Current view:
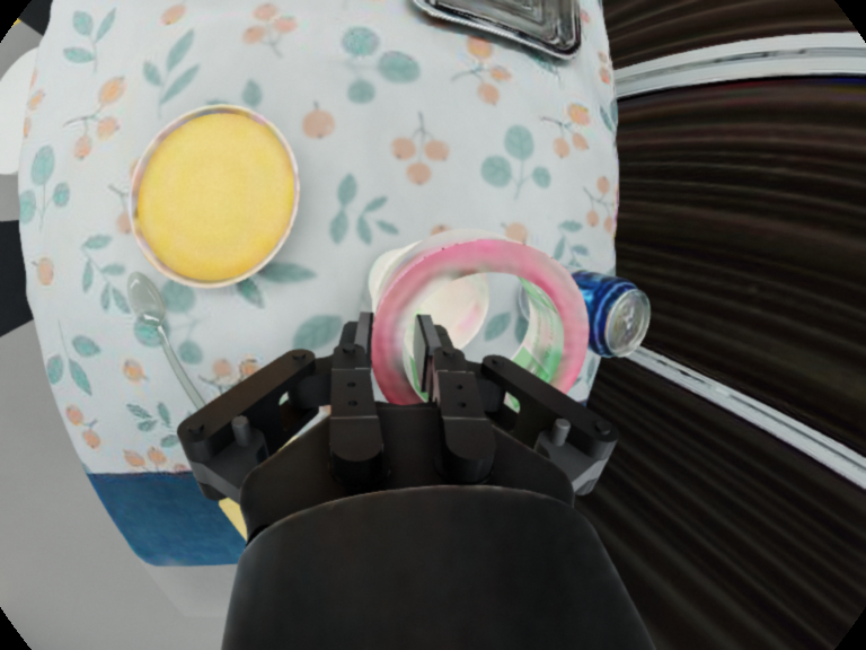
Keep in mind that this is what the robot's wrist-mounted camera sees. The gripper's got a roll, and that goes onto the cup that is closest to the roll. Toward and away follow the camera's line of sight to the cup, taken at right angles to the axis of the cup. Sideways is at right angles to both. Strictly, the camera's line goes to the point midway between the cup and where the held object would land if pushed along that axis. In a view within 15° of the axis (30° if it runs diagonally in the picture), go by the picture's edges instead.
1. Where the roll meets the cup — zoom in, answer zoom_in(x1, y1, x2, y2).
zoom_in(330, 160, 660, 490)
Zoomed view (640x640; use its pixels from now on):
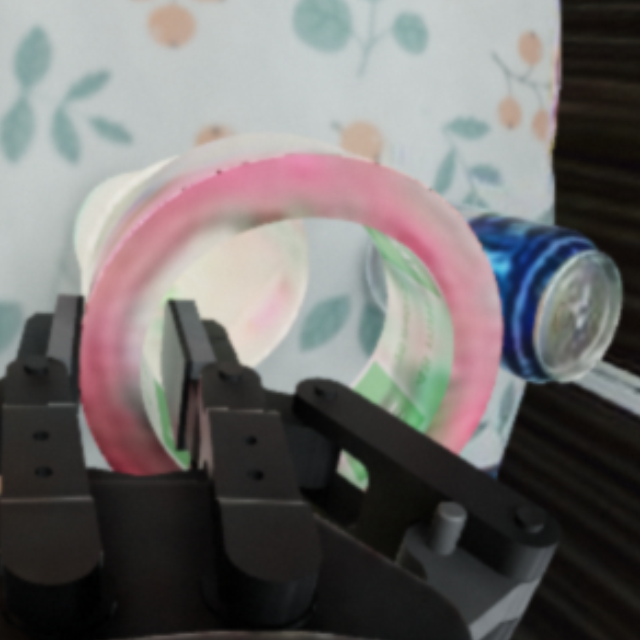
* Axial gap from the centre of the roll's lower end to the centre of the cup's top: 23 mm
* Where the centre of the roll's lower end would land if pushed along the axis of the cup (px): (235, 293)
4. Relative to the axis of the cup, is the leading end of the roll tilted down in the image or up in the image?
Up
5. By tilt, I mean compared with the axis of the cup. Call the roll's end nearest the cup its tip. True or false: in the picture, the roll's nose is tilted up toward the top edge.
True
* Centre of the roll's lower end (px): (266, 312)
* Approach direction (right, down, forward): [-0.35, -0.28, 0.89]
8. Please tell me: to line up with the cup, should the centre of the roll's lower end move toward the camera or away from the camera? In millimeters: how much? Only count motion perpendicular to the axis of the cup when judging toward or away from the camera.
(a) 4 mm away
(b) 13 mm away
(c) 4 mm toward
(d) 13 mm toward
d
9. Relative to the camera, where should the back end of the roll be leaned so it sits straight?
Away from the camera
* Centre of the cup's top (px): (203, 275)
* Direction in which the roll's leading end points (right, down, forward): [-0.12, -0.35, 0.93]
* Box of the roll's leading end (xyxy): [89, 132, 430, 465]
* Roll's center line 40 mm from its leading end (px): (300, 368)
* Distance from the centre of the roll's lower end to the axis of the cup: 13 mm
